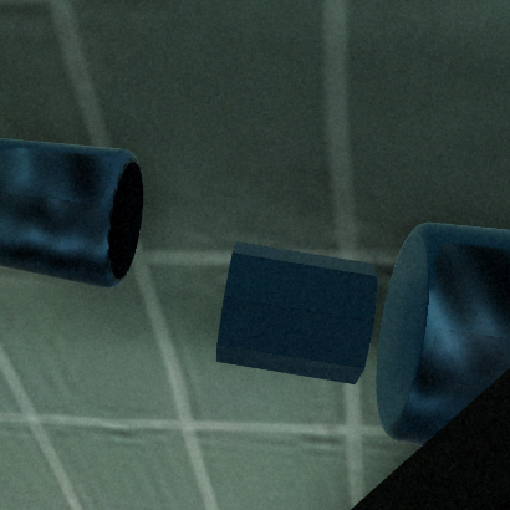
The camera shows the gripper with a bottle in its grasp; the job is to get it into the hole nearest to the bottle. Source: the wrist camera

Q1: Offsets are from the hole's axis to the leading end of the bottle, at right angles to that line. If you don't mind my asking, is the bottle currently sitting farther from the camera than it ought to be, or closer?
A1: closer

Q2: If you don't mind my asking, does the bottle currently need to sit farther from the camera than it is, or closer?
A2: farther

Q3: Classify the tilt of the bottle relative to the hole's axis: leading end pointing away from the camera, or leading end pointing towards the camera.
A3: towards

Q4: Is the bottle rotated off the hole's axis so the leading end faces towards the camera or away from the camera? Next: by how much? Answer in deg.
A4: 3° towards
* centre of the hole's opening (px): (127,221)
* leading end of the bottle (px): (225,301)
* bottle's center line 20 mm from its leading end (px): (389,327)
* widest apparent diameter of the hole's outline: 117 px
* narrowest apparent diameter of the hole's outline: 30 px
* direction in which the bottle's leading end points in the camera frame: [-0.99, -0.16, 0.00]
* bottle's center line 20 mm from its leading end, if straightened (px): (391,326)
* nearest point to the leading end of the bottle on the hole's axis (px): (242,238)
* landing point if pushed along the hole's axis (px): (95,281)
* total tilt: 3°
